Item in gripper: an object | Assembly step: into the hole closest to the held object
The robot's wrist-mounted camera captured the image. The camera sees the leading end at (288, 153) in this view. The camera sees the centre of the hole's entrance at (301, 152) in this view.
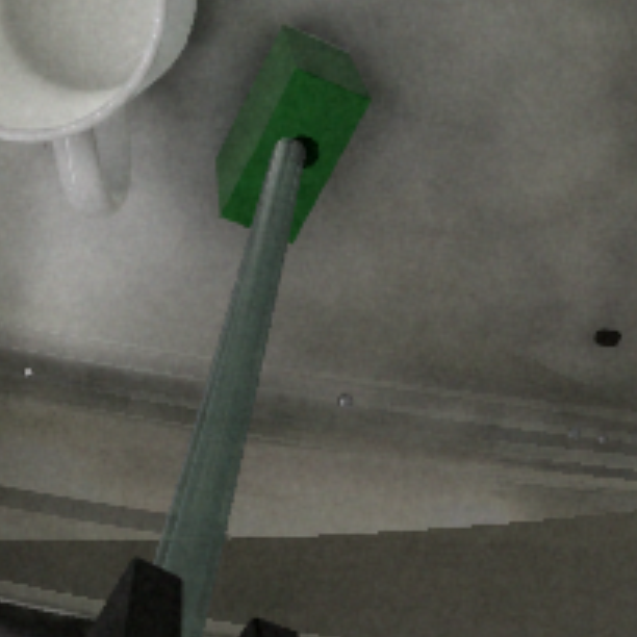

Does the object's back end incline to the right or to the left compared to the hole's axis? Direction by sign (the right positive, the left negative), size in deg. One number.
-10
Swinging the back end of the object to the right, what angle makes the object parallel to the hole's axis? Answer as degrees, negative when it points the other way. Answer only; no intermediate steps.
10
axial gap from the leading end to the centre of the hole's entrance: 4.4 mm
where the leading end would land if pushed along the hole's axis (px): (287, 147)
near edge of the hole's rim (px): (297, 136)
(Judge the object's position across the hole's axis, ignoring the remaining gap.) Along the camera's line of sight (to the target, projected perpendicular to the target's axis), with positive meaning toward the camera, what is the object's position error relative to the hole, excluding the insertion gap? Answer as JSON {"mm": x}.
{"mm": 2.8}
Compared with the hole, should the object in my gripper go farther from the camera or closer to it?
It should go farther from the camera.
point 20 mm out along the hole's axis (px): (309, 181)
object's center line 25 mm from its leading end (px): (280, 186)
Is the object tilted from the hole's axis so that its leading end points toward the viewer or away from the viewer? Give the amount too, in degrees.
5° away
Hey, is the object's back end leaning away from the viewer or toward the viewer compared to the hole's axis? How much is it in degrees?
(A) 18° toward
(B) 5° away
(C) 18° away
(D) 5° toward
D
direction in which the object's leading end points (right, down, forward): [0.17, -0.44, 0.88]
